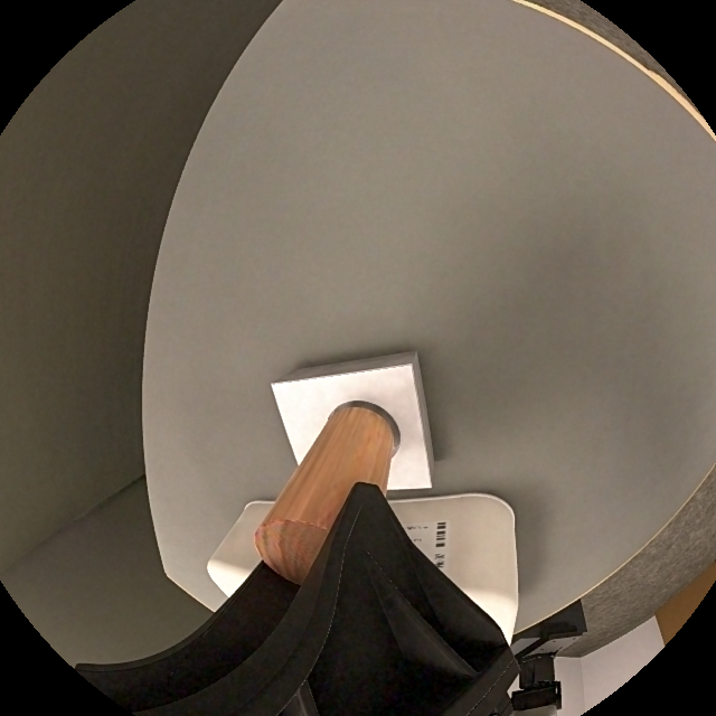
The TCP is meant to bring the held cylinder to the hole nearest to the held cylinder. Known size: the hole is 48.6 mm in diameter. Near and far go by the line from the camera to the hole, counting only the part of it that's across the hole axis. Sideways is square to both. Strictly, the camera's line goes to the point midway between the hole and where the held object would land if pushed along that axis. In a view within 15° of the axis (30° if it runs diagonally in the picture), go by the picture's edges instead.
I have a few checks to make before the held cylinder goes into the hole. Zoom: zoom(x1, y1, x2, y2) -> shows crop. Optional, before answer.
zoom(190, 320, 480, 610)
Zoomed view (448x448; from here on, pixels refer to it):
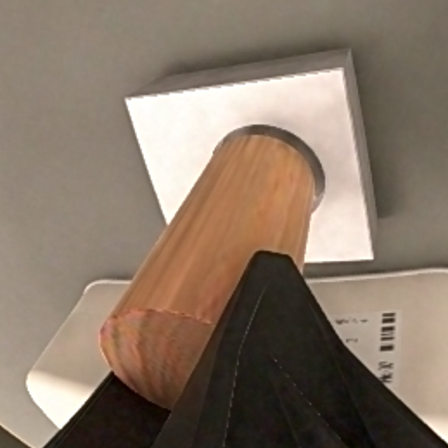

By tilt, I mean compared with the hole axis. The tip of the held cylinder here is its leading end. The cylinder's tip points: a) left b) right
a

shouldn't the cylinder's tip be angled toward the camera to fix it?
yes
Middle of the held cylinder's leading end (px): [259, 184]
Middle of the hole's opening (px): [265, 179]
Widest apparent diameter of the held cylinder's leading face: 110 px
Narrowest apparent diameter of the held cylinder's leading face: 92 px
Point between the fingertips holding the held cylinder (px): [211, 294]
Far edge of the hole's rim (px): [243, 218]
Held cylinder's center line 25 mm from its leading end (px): [246, 219]
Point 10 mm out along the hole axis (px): [259, 191]
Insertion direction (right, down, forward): [0.28, -0.26, 0.93]
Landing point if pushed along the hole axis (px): [263, 177]
